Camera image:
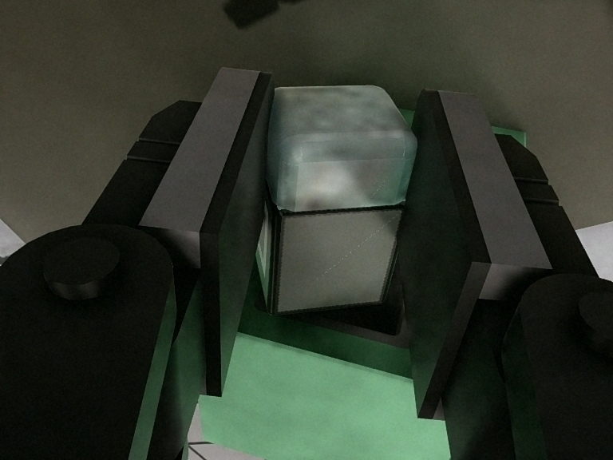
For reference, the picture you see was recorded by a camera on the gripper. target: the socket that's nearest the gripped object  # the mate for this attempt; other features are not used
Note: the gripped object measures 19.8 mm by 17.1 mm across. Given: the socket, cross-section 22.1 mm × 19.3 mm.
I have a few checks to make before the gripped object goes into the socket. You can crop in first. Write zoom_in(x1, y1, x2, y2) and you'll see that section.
zoom_in(140, 100, 500, 460)
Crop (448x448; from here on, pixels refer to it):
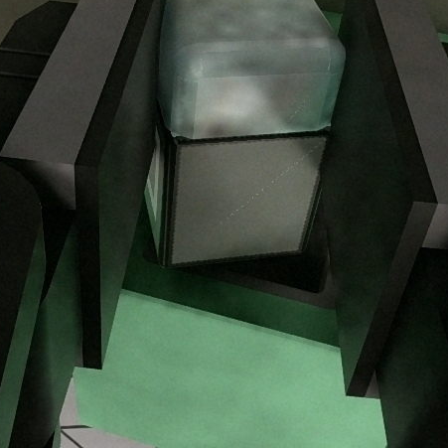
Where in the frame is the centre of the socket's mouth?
(256, 222)
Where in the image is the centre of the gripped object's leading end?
(220, 218)
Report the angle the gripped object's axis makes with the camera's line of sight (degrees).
45
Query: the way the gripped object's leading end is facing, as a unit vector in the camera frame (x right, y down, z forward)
[-0.09, 0.75, 0.66]
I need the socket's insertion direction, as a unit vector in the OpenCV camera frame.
[-0.06, 0.74, 0.67]
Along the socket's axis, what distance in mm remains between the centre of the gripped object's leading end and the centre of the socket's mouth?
1.9 mm
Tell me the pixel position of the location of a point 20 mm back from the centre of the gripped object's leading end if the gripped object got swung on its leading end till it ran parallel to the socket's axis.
(232, 103)
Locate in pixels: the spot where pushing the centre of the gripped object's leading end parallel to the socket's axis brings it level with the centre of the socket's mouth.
(219, 227)
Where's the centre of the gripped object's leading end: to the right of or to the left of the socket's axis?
left
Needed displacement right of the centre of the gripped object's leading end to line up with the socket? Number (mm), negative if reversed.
5.1
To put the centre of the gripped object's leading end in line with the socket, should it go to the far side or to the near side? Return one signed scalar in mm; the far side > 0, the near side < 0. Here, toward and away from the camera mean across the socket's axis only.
1.9
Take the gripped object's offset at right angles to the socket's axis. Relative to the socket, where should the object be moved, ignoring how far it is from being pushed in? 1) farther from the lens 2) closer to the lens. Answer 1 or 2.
1
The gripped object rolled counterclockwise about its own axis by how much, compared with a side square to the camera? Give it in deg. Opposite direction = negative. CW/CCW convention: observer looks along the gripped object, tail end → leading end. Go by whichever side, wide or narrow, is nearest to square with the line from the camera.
19
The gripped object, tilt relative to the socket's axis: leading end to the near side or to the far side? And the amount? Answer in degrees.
1 degree to the near side
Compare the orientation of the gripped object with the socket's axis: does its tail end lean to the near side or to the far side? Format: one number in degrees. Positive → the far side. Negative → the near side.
1
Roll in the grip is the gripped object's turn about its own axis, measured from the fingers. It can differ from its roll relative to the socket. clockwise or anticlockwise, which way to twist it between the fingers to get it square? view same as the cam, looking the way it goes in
clockwise
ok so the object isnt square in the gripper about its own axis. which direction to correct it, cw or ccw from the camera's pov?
cw
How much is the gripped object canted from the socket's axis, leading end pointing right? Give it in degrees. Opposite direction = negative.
-1
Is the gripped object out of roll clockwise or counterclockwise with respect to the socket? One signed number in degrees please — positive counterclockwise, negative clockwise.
28
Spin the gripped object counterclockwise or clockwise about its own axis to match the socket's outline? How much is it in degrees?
28 degrees clockwise
